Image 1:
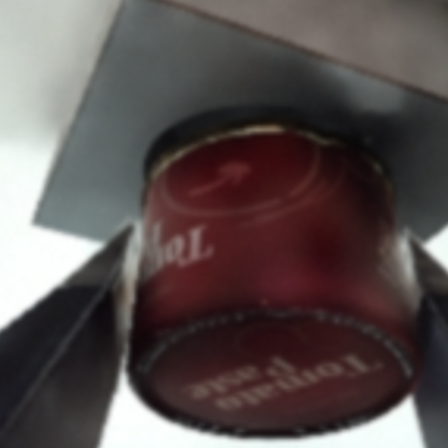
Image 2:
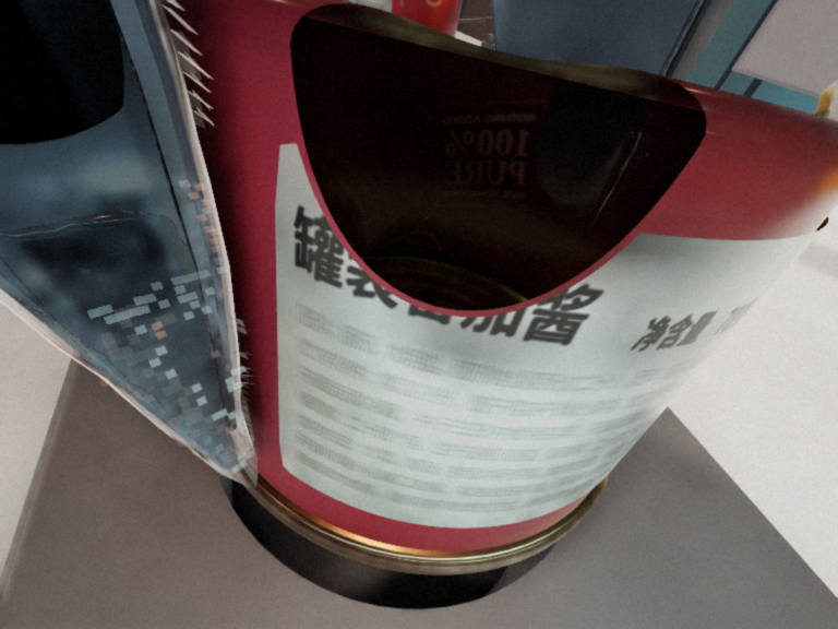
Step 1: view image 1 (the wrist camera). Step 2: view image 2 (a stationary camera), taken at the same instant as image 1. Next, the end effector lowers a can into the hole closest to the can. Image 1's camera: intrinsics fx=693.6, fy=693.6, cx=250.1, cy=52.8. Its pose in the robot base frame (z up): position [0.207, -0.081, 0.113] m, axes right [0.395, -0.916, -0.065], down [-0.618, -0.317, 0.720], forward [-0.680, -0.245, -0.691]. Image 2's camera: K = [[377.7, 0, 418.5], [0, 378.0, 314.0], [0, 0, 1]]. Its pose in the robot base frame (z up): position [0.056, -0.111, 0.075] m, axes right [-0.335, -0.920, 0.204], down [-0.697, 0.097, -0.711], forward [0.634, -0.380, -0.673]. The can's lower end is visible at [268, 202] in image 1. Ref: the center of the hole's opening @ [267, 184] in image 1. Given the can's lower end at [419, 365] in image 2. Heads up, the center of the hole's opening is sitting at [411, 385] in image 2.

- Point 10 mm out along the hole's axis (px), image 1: [264, 224]
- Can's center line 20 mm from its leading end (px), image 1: [271, 286]
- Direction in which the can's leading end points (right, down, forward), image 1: [-0.01, -0.65, 0.76]
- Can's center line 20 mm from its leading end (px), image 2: [452, 242]
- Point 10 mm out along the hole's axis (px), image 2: [425, 342]
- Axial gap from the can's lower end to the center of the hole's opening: 4.6 mm
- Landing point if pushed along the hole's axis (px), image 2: [413, 383]
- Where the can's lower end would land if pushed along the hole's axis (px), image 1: [269, 184]
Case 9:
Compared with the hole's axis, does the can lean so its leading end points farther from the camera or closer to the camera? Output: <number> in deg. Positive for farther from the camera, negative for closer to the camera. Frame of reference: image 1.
5.8
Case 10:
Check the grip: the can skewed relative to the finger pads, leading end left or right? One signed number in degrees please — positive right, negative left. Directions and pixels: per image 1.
-3.4
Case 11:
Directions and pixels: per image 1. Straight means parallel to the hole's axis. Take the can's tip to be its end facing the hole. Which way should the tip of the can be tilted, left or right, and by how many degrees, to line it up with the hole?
Right, 4.2 degrees
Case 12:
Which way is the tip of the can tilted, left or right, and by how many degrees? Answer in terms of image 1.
Left, 4.2 degrees
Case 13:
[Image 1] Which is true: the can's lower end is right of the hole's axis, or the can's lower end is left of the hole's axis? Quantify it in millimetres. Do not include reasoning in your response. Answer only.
0.5 mm right
